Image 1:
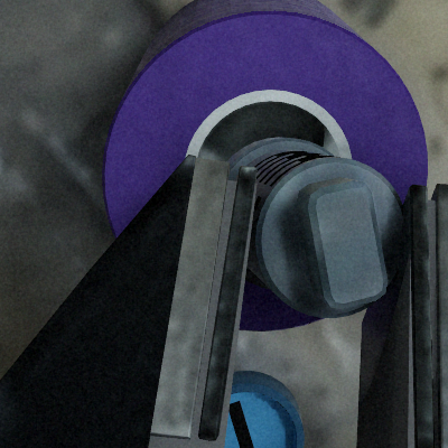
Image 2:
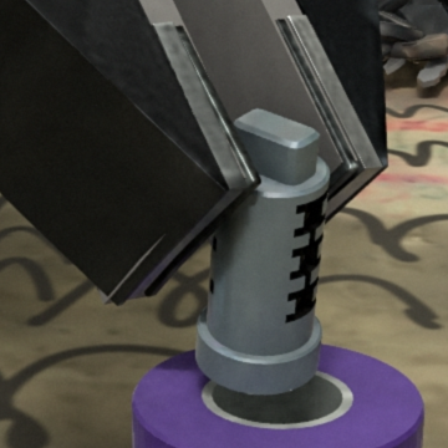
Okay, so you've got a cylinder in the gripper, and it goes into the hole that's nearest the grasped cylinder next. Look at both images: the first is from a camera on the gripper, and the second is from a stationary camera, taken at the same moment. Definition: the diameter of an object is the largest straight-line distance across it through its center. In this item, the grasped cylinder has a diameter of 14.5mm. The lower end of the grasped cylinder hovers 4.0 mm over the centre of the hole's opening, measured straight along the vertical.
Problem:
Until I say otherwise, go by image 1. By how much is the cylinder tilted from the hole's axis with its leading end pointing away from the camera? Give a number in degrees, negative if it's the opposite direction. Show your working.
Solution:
Leading end at (278, 209)
30 mm back along its center line: (346, 243)
If it were straight, that would be at (300, 322)
The difference has a component of 63.2 px nearer to the camera
At about 13.06 px/mm, that's 63.2 / 13.06 = 4.8 mm
Its rear end leans asin(4.8 / 30) = 9° that way, so its leading end points further from the camera
So: 9
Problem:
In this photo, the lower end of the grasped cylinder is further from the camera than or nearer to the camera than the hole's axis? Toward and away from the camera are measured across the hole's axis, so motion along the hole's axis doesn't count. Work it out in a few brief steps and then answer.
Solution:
Image 1: leading end at (278, 209), hole at (269, 173)
Image 2: leading end at (256, 359), hole at (277, 395)
Let g be the gap along the axis, d the offset away from image 1's camera, and s the offset to the right in image 1
s ≈ 0.2 mm
In image 1 it looks 3.7 mm out along the axis: 0.25 g + 0.97 d = 3.7
In image 2 it looks 4.2 mm out along the axis: 0.91 g + 0.22 d - 0.36 s = 4.2
Solving: g = 4.0 mm, d = 2.8 mm
So: further
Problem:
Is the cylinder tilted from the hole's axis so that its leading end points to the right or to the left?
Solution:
left
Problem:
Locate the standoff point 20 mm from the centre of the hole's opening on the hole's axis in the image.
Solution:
(280, 230)
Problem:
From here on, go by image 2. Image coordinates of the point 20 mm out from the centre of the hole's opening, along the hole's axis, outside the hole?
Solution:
(280, 235)
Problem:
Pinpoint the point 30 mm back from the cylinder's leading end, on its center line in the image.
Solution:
(275, 133)
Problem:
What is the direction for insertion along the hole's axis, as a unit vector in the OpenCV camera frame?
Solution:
[0.01, 0.93, 0.36]
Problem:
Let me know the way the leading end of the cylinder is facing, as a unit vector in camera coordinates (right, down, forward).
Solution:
[-0.03, 0.83, 0.55]
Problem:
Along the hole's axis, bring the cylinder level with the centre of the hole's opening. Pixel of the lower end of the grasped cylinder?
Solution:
(256, 390)
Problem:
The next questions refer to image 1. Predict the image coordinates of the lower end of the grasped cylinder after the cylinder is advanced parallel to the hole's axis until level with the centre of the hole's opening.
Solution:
(276, 198)
